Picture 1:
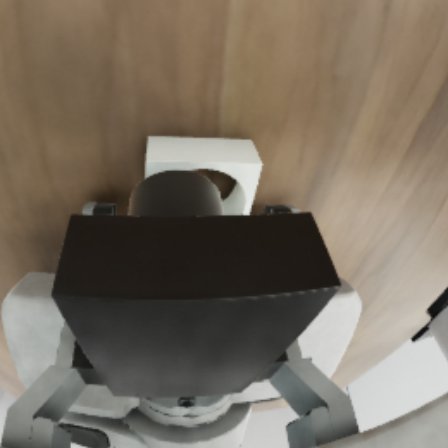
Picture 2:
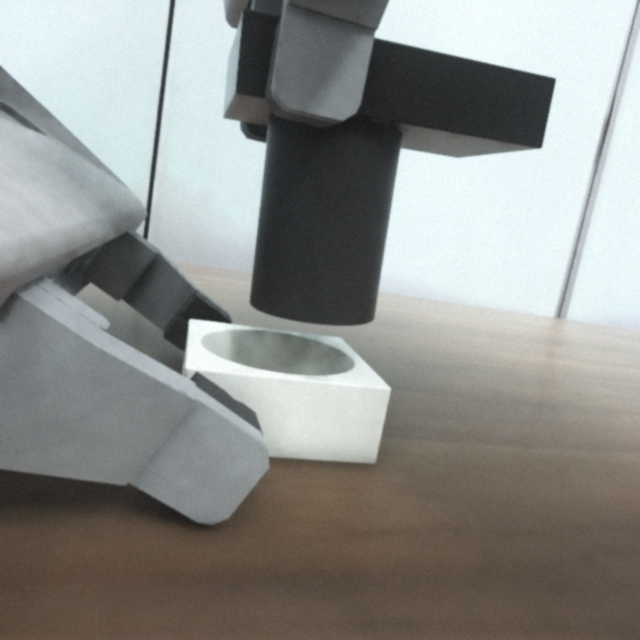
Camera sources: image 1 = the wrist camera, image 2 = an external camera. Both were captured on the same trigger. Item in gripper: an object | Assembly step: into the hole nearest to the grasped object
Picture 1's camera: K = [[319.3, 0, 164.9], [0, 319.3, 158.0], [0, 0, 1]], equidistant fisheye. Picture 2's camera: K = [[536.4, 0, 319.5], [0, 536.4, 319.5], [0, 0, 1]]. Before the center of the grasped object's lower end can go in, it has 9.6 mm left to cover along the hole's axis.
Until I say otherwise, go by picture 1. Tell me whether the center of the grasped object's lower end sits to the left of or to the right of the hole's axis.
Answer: Left

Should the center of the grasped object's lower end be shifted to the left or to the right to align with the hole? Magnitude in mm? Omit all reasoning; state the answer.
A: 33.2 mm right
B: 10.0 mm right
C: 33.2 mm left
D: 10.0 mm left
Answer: B

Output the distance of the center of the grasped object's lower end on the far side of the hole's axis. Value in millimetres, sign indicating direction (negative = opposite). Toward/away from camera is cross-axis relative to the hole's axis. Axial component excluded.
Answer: -11.5

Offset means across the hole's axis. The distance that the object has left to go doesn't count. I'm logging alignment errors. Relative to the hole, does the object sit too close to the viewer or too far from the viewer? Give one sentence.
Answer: It sits too close to the viewer.

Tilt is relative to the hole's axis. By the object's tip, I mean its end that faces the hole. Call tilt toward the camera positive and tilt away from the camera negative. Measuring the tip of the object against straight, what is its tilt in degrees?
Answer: +2.8°

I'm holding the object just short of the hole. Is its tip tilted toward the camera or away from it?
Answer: Toward the camera.
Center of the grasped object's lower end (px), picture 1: [175, 204]
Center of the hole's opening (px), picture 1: [199, 206]
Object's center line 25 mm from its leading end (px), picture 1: [177, 256]
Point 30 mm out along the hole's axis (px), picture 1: [206, 261]
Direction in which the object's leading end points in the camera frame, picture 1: [-0.01, -0.60, 0.80]
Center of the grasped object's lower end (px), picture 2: [312, 310]
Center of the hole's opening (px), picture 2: [278, 349]
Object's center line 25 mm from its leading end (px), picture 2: [323, 223]
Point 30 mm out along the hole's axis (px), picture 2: [297, 237]
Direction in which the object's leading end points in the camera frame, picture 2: [-0.13, 0.97, 0.20]
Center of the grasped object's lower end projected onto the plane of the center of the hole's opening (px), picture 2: [306, 342]
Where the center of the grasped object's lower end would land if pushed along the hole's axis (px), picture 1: [174, 189]
